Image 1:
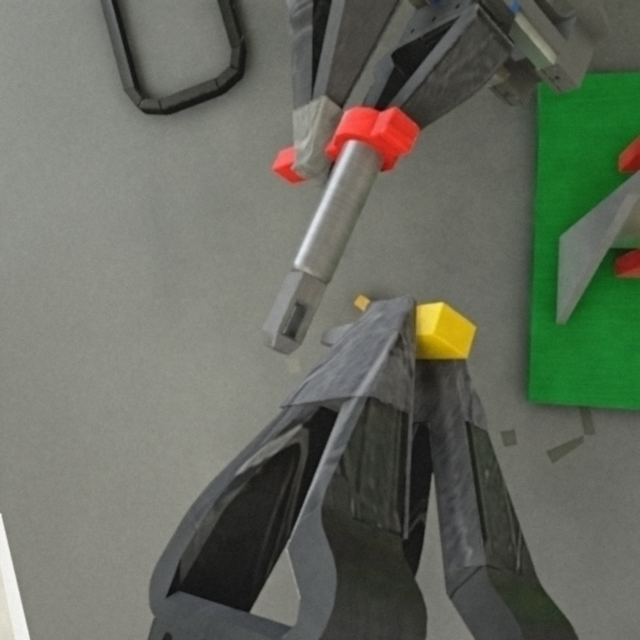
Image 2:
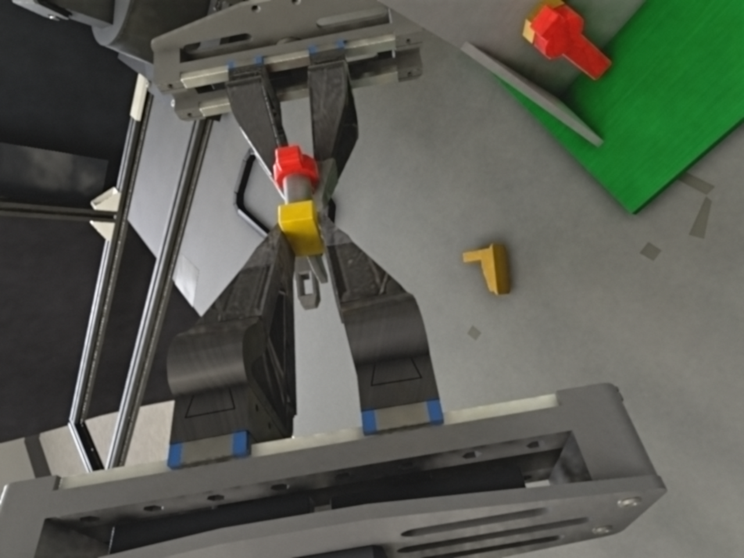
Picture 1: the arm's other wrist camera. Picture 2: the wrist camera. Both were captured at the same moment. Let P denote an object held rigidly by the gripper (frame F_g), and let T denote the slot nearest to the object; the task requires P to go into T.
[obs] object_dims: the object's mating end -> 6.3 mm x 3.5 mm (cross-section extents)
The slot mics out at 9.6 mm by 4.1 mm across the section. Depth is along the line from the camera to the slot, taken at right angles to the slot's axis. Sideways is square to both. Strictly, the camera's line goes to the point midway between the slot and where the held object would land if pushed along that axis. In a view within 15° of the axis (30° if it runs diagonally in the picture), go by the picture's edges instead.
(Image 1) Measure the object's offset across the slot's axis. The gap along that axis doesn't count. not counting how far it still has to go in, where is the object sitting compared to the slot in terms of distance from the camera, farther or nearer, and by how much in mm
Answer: farther, 8.0 mm

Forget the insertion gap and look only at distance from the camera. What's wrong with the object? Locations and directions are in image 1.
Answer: Too far from the camera.

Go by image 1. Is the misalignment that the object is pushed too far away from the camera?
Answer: Yes

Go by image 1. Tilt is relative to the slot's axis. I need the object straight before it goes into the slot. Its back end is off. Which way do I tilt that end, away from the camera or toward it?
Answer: Toward the camera.

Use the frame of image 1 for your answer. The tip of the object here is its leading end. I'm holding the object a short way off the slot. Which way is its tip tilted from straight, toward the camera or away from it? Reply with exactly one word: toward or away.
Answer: toward

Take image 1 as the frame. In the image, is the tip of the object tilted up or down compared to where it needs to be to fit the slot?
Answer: down

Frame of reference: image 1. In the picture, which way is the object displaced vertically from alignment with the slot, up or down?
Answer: Down

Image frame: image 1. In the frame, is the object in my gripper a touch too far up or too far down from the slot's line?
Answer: down
